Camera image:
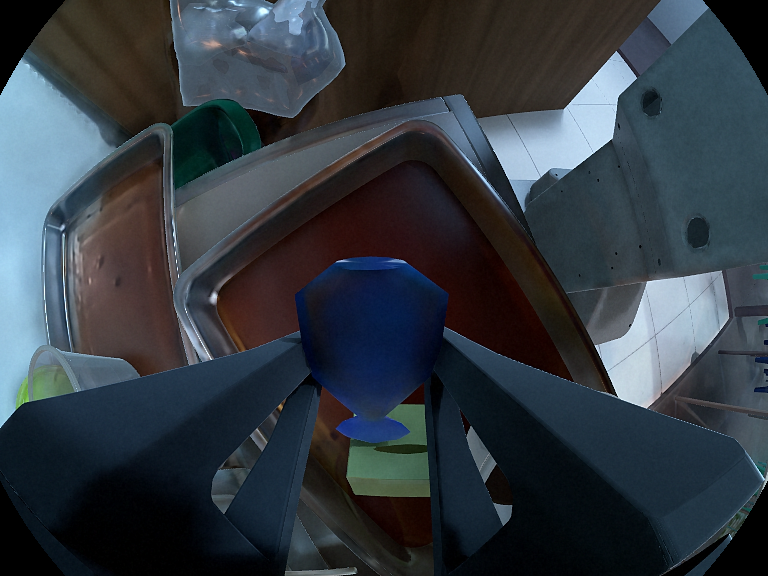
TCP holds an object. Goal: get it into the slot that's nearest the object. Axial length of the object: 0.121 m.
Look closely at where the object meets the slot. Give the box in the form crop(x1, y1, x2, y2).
crop(140, 180, 490, 530)
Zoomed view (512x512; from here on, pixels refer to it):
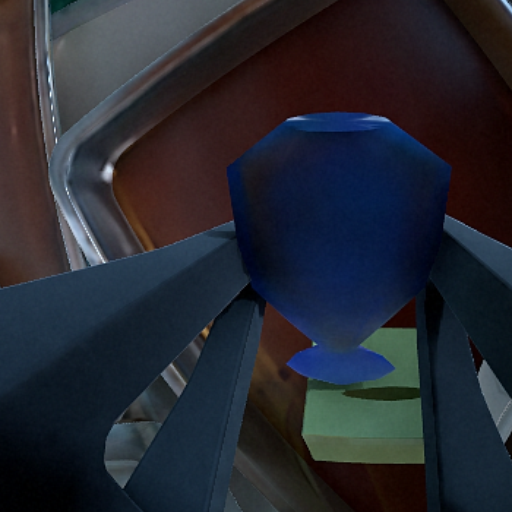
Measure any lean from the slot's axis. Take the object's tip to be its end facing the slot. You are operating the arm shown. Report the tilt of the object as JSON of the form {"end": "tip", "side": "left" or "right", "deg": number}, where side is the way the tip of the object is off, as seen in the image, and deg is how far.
{"end": "tip", "side": "left", "deg": 2.2}
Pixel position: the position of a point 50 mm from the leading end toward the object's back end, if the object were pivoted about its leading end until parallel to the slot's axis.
[336, 311]
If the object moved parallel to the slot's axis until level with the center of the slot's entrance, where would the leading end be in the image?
[341, 385]
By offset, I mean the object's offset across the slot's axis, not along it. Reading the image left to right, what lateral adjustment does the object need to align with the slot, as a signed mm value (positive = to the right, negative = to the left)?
+17.6 mm
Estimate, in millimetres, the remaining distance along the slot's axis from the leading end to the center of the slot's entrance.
5.2 mm
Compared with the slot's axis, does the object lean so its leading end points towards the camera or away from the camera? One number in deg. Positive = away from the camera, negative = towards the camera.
9.1
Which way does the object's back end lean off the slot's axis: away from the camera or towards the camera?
towards
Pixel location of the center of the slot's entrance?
[390, 393]
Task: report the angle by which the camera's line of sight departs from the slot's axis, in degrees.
19.4°
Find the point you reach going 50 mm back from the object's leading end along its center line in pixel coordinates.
[340, 340]
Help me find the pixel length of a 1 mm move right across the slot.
2.8
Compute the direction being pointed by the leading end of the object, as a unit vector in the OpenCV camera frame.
[-0.03, 0.66, 0.76]
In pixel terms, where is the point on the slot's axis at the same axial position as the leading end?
[392, 389]
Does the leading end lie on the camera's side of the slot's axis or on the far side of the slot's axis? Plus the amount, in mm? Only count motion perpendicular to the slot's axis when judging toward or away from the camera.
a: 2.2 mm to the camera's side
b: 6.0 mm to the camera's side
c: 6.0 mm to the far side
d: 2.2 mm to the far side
d
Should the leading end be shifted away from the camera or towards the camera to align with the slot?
towards
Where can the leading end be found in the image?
[341, 380]
